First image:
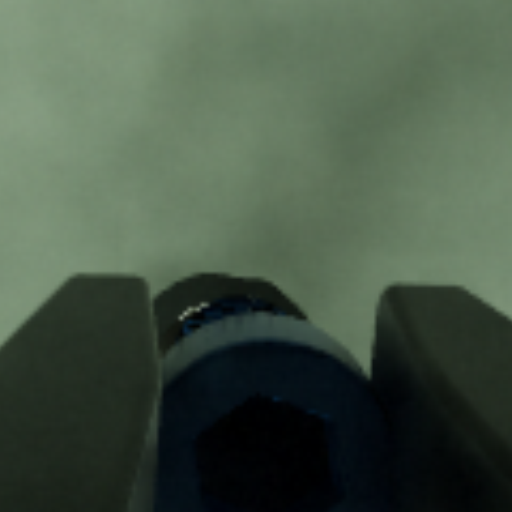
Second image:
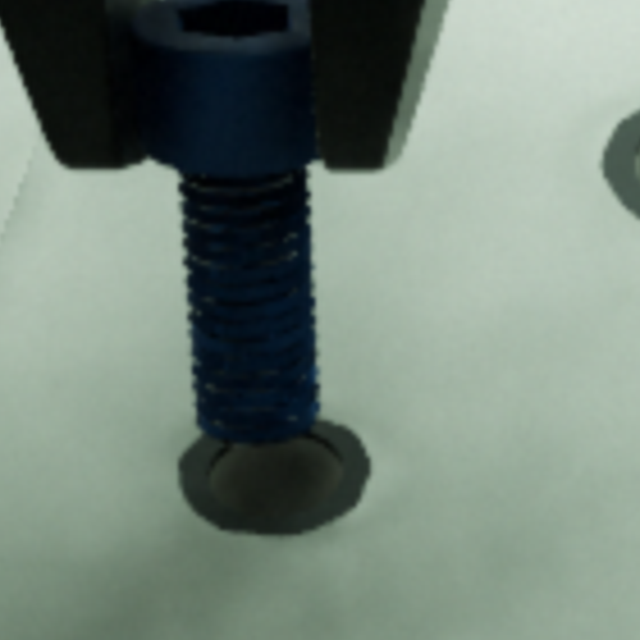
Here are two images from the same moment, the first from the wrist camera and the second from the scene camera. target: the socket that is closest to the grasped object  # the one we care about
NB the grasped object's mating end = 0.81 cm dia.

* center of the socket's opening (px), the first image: (224, 373)
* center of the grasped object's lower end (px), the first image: (238, 359)
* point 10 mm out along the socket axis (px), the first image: (232, 370)
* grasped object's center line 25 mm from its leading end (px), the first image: (263, 455)
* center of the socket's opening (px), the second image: (275, 471)
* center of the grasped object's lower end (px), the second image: (258, 420)
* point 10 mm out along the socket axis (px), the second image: (262, 357)
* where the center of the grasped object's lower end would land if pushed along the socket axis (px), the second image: (265, 478)
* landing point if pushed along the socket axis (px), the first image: (233, 361)
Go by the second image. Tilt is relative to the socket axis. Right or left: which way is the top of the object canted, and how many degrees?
Right, 3 degrees
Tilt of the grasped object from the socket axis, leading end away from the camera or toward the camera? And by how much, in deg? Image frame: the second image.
toward, 12 degrees
